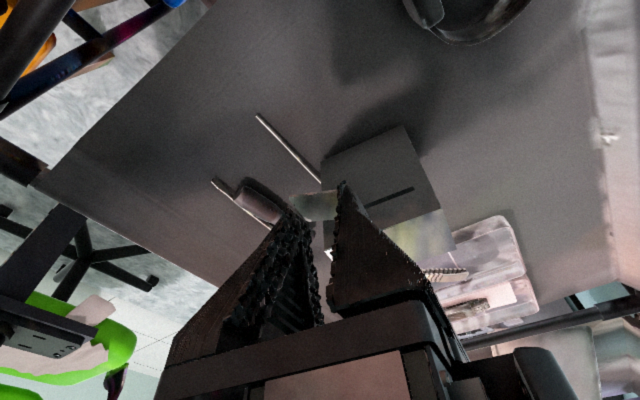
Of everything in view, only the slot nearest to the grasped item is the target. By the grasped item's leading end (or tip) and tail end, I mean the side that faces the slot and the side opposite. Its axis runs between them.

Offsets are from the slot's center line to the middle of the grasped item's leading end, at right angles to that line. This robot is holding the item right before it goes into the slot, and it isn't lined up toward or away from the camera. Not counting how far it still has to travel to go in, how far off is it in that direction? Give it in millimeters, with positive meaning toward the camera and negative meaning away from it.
+13 mm

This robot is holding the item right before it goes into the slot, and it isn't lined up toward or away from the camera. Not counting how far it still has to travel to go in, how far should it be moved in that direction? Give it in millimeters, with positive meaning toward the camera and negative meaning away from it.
-13 mm

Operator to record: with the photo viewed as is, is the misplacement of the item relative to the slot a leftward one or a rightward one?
Leftward

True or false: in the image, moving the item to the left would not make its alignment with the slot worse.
False

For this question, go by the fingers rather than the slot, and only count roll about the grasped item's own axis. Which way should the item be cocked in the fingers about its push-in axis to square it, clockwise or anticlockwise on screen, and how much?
anticlockwise, 21.1°

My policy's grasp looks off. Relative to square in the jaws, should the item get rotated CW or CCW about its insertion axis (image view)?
CCW

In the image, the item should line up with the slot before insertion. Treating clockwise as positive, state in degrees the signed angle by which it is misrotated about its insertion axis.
+20.4°

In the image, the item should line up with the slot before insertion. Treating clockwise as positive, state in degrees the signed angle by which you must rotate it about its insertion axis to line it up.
-20.4°
